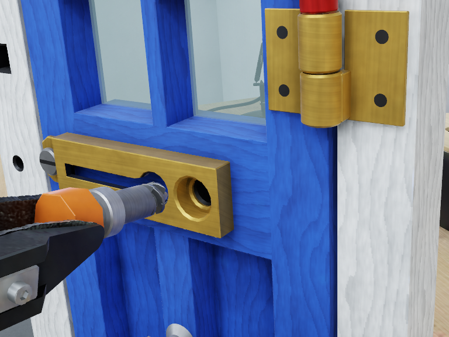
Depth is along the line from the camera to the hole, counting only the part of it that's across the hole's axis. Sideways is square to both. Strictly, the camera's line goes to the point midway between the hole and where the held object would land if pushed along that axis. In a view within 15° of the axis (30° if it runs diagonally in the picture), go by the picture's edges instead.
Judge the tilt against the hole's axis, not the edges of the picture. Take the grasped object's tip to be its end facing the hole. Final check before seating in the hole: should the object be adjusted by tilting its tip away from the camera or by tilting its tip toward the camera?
It should be adjusted by tilting its tip 7° toward the camera.
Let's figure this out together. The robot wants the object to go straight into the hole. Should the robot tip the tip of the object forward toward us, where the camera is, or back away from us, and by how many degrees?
Forward toward us, 7 degrees.
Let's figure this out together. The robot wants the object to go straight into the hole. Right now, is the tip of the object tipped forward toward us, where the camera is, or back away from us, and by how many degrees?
Back away from us, 7 degrees.
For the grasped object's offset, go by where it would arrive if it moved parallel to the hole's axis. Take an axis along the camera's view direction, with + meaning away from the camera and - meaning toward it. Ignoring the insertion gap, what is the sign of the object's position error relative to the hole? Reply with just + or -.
-
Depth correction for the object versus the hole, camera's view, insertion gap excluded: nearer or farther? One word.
farther
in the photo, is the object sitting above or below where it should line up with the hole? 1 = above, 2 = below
1
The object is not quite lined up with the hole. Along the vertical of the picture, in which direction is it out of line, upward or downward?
Upward
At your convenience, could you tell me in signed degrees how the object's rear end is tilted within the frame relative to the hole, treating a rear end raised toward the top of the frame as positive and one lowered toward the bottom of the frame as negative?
+8°
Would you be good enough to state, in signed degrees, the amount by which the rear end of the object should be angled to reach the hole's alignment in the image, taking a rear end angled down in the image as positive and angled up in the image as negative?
+8°
